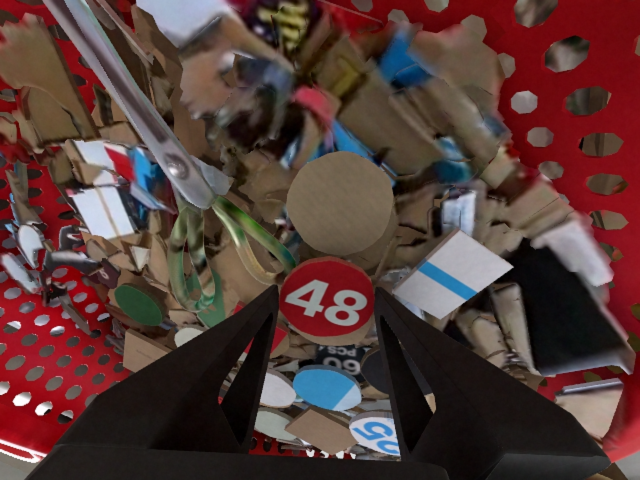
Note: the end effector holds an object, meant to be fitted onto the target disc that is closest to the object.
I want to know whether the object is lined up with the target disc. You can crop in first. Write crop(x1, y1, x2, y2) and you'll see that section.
crop(230, 150, 470, 390)
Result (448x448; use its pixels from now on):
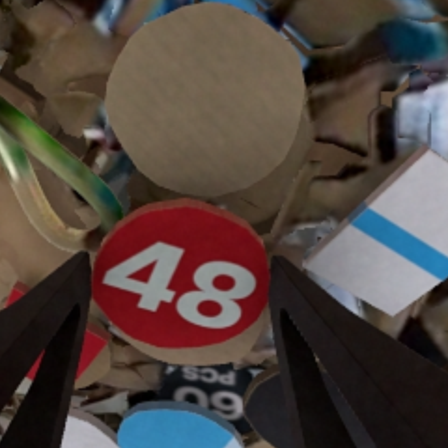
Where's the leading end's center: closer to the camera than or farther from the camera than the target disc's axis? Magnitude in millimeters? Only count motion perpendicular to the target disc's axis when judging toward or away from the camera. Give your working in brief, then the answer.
Leading end at (179, 276), target disc at (181, 309)
Gap along the axis ≈ 7.9 mm
Pushed straight on, it lands at (183, 260)
Its miss has a component of 47.7 px closer to the camera
Scale that way ≈ 2.16 px/mm
Offset = 47.7 / 2.16 = 22.1 mm
Final answer: Closer, 22.1 mm
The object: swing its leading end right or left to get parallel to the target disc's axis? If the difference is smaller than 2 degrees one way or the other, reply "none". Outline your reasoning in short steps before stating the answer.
Leading end at (179, 276)
10 mm back along its center line: (179, 300)
If it were straight, that would be at (173, 300)
The difference has a component of 5.4 px right
At about 3.47 px/mm, that's 5.4 / 3.47 = 1.6 mm
Its rear end leans asin(1.6 / 10) = 9° that way, so its leading end points left
Final answer: Right
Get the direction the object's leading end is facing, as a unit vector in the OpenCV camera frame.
[0.03, -0.44, 0.90]
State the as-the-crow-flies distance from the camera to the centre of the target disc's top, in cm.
14.5 cm
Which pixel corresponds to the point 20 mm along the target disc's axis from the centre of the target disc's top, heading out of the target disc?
(171, 358)
